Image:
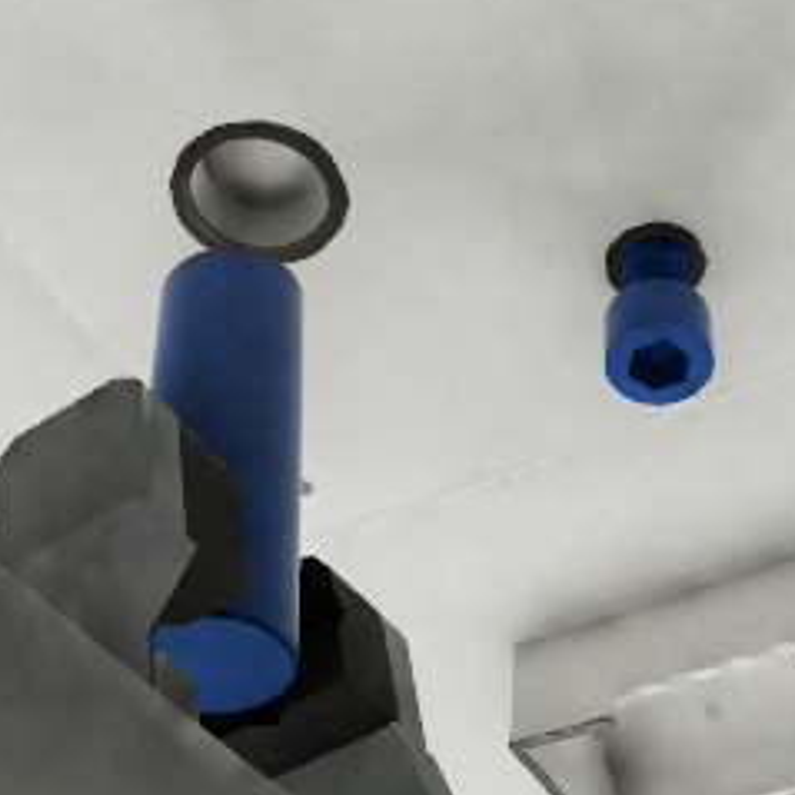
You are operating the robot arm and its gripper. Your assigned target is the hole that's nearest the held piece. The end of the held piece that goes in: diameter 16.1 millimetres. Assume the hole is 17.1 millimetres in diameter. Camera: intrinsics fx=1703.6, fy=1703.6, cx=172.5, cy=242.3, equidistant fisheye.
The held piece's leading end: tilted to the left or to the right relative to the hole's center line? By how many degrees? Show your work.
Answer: Leading end at x=232, y=299
30 mm back along its center line: x=222, y=502
If it were straight, that would be at x=184, y=495
The difference has a component of 39.0 px to the right
At about 10.16 px/mm, that's 39.0 / 10.16 = 3.8 mm
Its tail end leans asin(3.8 / 30) = 7° that way, so its leading end points to the left
So: 7° left
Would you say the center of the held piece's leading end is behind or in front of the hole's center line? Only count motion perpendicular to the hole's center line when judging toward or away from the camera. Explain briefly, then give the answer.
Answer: Leading end at x=232, y=299, hole at x=258, y=196
Gap along the axis ≈ 21.5 mm
Pushed straight in, it lands at x=259, y=184
Its miss has a component of 11.9 px toward the viewer
Scale that way ≈ 6.52 px/mm
Offset = 11.9 / 6.52 = 1.8 mm
So: In front
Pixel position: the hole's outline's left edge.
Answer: x=189, y=179
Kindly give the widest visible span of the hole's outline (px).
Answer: 140
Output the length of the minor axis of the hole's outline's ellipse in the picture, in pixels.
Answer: 110
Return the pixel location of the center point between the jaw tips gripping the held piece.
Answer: x=207, y=528
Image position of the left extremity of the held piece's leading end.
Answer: x=160, y=288
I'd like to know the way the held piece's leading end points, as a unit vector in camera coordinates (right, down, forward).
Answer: [0.06, -0.64, 0.77]
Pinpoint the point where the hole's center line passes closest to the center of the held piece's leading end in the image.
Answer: x=230, y=311
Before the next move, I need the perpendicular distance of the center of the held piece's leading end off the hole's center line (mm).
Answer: 1.8
